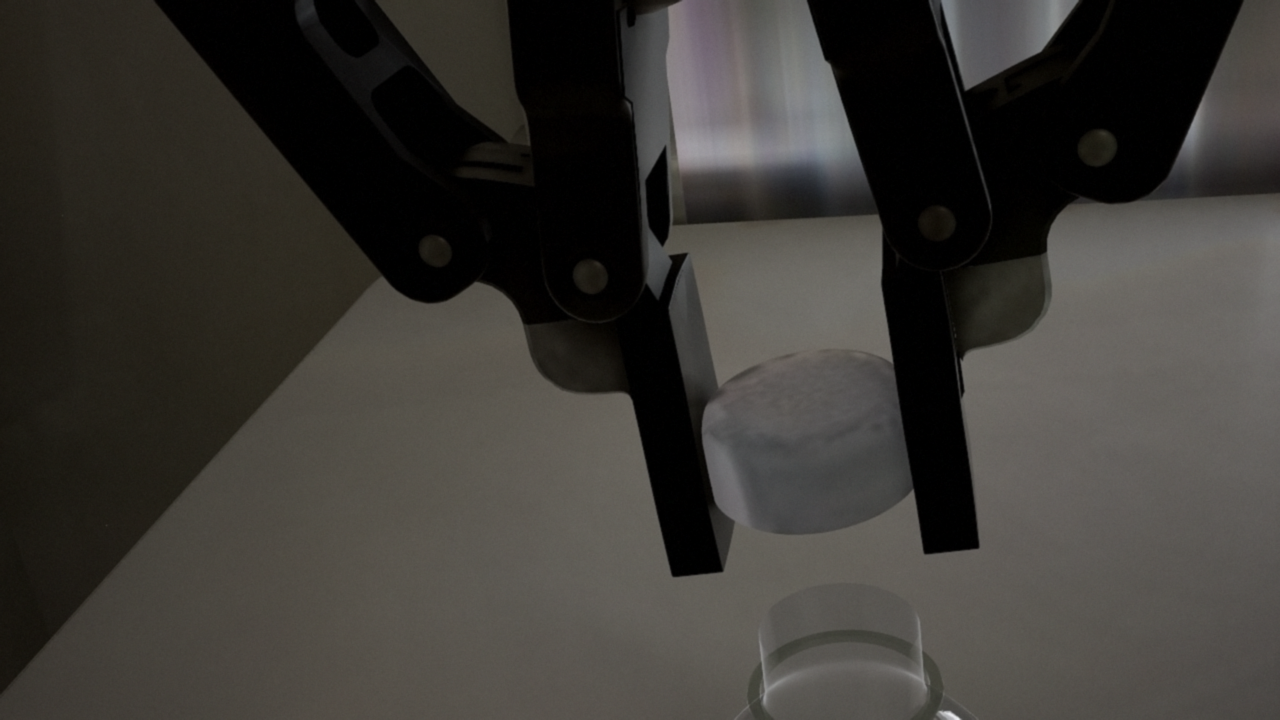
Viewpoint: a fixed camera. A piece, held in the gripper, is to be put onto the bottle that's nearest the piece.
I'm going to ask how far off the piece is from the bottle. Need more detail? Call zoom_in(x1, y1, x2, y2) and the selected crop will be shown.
zoom_in(550, 250, 1020, 720)
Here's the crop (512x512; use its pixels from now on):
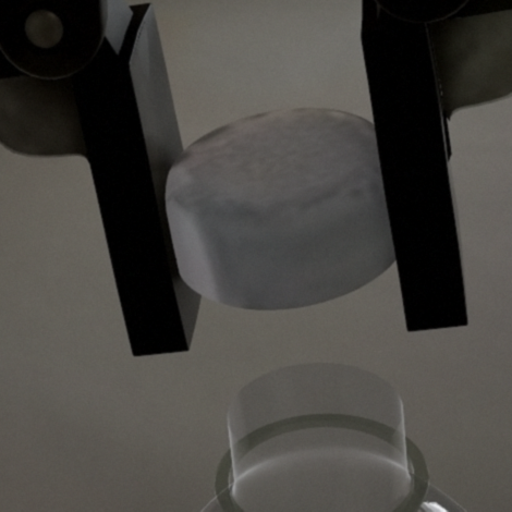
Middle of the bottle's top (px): (314, 411)
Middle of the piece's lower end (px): (292, 242)
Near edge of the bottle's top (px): (319, 465)
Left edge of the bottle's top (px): (226, 417)
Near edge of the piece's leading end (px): (299, 310)
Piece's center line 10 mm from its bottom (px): (278, 171)
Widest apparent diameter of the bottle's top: 177 px
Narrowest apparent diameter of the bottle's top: 102 px
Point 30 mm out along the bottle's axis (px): (295, 204)
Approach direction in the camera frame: [0.13, 0.90, 0.41]
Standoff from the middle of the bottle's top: 26.2 mm
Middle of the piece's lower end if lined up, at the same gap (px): (298, 232)
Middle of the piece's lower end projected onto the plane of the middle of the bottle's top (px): (309, 423)
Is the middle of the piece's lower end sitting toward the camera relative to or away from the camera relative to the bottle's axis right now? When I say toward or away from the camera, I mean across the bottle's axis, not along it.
Toward
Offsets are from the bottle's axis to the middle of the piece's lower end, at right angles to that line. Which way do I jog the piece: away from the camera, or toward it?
away
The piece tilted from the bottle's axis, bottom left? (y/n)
No
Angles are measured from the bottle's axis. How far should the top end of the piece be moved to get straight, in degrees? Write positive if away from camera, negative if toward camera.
+3°
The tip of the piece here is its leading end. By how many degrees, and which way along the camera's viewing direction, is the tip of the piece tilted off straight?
3° away from the camera
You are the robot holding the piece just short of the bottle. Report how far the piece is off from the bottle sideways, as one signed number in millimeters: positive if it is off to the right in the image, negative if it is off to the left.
-0.8 mm
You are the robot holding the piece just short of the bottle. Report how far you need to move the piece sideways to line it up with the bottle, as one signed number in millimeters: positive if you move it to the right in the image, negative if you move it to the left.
+0.8 mm
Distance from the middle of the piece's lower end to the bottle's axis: 2.7 mm
